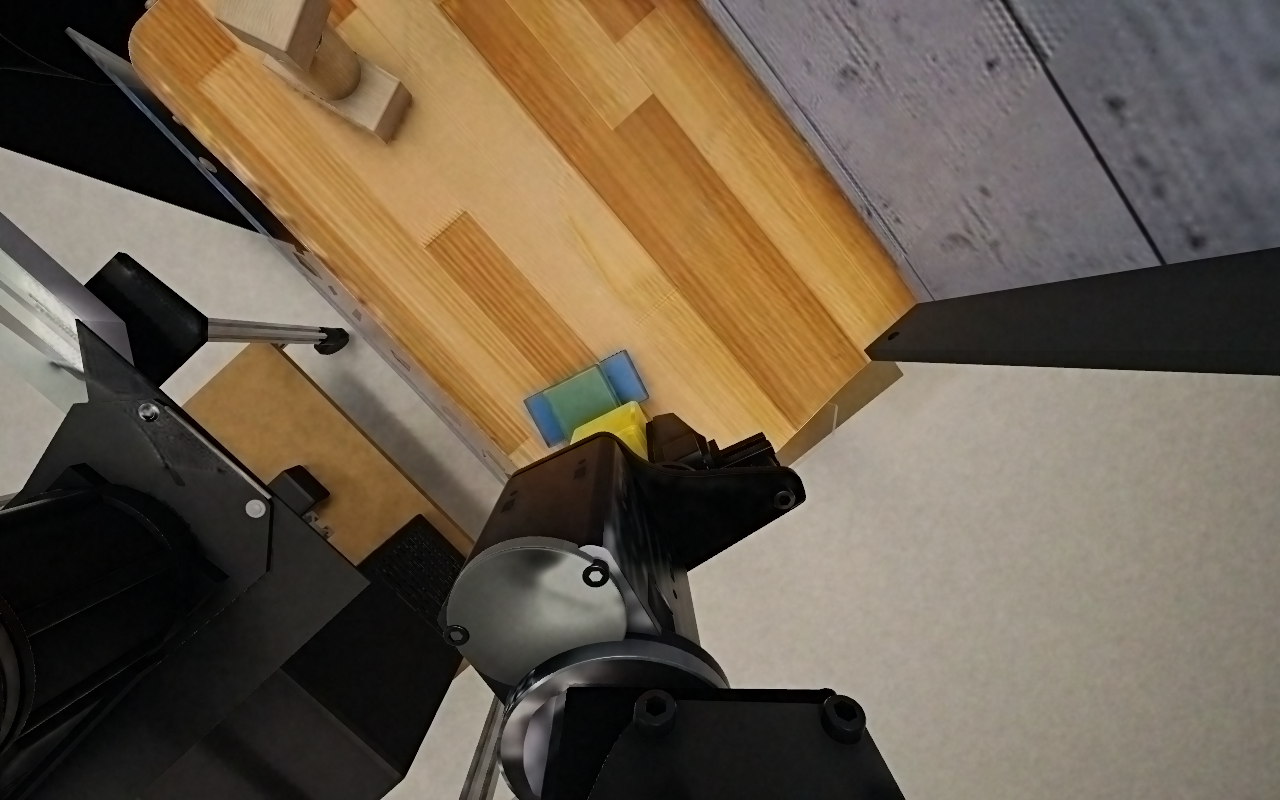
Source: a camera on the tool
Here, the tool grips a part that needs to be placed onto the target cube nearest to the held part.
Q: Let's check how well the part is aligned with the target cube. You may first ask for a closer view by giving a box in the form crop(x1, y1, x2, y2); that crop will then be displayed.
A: crop(510, 270, 750, 510)
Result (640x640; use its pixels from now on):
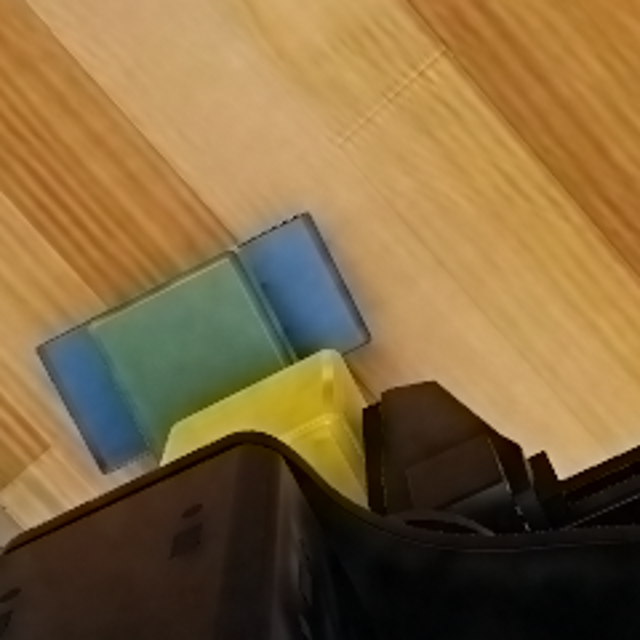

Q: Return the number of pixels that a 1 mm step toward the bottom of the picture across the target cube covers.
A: 5.8

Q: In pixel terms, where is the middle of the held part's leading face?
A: [295, 464]

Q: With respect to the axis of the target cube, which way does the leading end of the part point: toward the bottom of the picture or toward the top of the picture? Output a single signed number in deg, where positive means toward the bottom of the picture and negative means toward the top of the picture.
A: -12

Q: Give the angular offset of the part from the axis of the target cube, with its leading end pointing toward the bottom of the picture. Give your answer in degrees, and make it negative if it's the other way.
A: -12

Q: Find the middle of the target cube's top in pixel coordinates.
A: [198, 364]

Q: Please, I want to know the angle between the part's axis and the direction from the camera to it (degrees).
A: 24 deg

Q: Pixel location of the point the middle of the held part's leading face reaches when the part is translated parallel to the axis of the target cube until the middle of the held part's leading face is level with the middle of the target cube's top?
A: [293, 441]

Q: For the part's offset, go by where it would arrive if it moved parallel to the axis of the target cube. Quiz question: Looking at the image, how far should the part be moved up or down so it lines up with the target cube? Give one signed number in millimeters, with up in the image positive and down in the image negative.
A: +13.6 mm

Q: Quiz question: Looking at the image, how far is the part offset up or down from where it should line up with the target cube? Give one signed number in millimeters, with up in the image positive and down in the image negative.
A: -13.6 mm

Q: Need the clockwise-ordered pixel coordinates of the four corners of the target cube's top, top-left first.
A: [80, 324], [232, 246], [314, 403], [165, 480]
